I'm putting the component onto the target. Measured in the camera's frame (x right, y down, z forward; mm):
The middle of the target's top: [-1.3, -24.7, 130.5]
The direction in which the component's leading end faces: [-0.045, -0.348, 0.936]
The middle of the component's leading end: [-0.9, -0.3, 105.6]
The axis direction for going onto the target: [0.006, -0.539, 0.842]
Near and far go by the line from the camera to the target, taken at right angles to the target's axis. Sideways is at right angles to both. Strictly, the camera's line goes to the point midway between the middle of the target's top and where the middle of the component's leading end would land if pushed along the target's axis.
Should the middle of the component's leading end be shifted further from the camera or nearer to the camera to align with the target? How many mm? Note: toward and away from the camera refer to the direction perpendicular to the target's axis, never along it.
nearer, 7.1 mm
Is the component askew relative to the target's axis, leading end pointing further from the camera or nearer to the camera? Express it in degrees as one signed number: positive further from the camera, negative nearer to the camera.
12.3
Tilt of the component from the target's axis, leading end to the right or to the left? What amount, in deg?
left, 2.5°
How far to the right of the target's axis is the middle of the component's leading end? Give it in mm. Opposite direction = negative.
0.8
